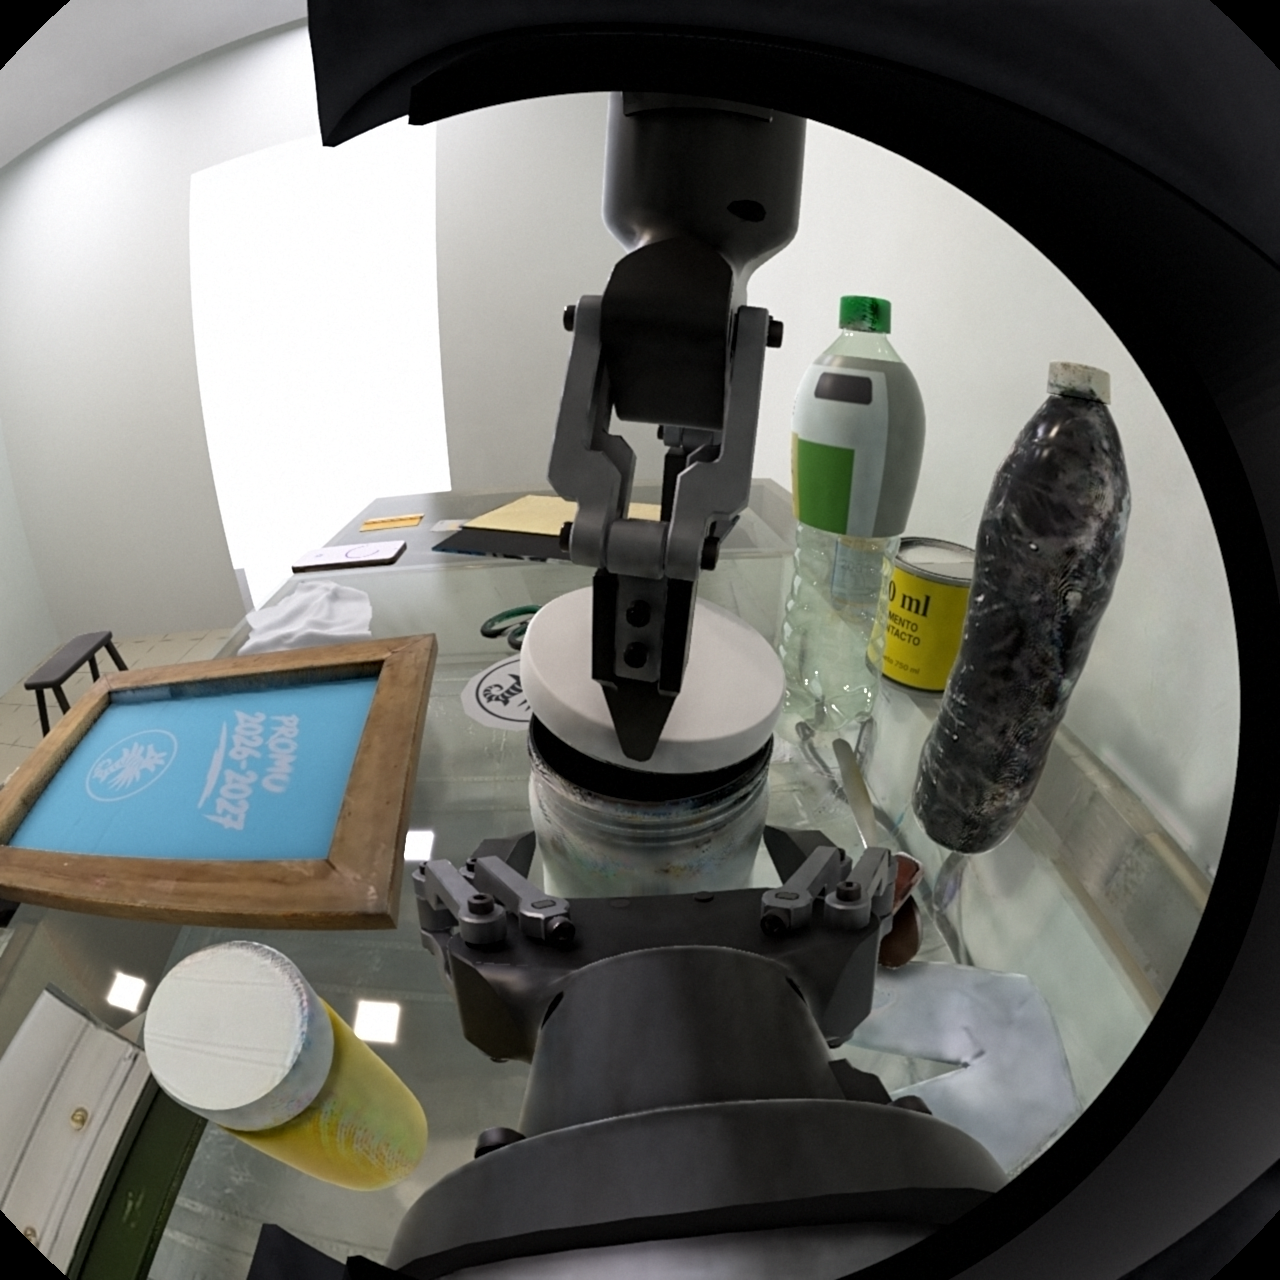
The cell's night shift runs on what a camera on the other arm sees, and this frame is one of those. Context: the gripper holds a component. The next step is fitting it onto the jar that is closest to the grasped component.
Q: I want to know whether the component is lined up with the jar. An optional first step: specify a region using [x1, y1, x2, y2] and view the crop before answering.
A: [440, 540, 910, 1010]
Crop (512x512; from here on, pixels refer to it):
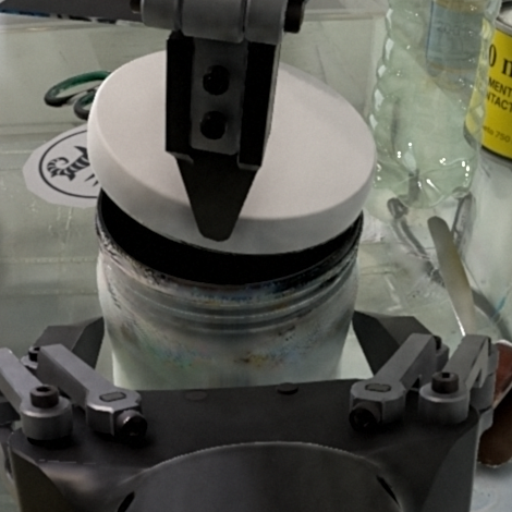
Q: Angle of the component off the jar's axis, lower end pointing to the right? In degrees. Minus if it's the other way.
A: -10.3
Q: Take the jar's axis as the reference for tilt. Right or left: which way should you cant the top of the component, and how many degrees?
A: Left, 10.3 degrees
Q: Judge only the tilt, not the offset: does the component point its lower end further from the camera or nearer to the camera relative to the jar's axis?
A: Further
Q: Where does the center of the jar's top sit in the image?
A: (228, 194)
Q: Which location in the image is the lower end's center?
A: (230, 151)
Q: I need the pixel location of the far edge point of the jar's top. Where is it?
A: (229, 127)
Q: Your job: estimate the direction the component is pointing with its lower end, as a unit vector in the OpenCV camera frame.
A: [-0.17, 0.82, 0.55]
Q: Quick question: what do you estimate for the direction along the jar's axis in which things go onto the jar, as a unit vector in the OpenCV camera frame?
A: [0.00, 0.88, 0.47]
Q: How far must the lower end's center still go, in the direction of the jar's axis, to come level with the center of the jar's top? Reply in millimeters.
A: 16.1 mm
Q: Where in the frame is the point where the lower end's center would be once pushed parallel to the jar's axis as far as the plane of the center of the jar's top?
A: (230, 194)
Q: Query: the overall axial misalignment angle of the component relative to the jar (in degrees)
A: 11.5
